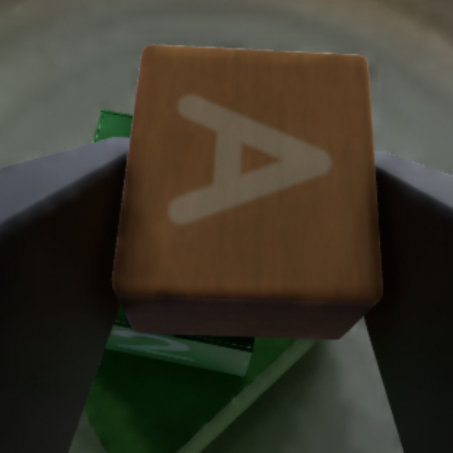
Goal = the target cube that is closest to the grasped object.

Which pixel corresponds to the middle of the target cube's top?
(170, 220)
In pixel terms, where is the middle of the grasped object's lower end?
(241, 225)
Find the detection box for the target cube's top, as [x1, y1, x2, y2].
[38, 108, 285, 353]
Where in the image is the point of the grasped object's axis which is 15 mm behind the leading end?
(246, 195)
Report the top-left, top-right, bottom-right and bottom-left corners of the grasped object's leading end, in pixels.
(152, 125), (336, 133), (344, 341), (129, 334)
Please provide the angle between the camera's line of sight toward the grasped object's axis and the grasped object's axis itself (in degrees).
15
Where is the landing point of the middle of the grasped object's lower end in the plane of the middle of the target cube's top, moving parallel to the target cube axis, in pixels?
(240, 235)
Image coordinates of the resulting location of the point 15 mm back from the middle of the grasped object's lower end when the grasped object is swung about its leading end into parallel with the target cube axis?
(246, 193)
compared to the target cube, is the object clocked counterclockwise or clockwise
counterclockwise
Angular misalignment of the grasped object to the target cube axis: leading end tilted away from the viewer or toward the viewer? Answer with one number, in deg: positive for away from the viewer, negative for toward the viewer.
1
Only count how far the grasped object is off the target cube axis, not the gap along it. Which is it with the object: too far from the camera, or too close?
Too close to the camera, 2.5 mm.
